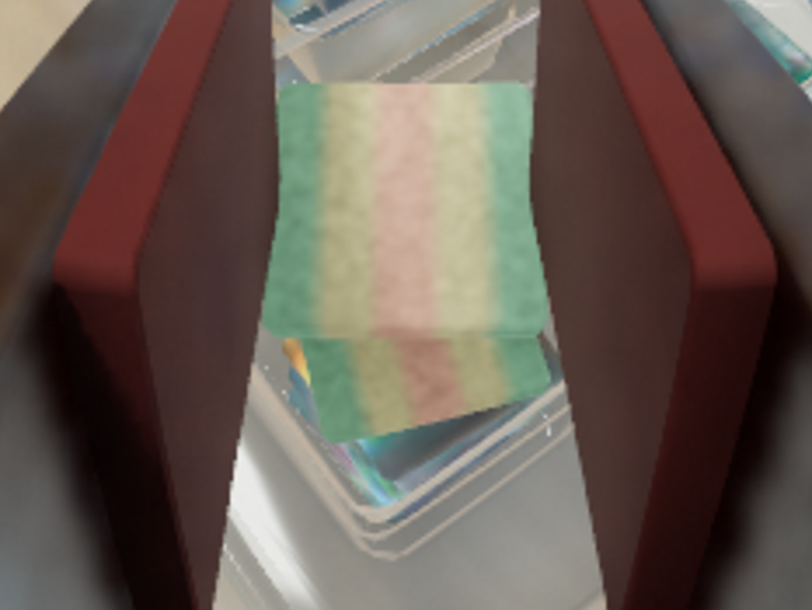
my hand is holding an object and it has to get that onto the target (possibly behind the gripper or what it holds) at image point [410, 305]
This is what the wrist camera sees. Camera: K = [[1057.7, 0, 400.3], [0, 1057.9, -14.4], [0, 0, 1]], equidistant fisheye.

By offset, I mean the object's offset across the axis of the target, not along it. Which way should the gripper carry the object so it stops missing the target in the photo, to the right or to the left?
It should carry it to the right.
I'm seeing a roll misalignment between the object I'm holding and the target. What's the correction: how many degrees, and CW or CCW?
13.9° CCW
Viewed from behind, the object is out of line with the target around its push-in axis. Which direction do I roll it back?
Counterclockwise
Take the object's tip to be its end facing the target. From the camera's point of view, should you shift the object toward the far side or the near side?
The near side
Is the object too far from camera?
Yes
